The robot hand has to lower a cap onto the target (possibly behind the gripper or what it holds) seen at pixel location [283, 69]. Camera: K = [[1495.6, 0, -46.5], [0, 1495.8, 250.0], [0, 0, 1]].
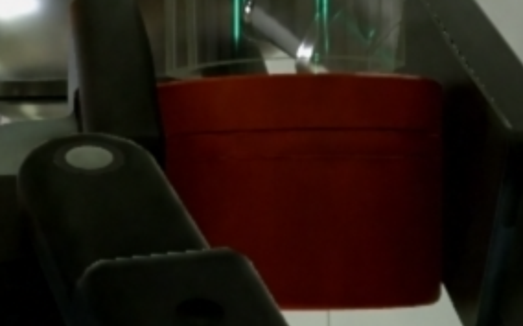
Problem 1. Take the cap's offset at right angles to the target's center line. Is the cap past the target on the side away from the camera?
No
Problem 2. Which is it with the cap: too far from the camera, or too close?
Too close to the camera, 10.7 mm.
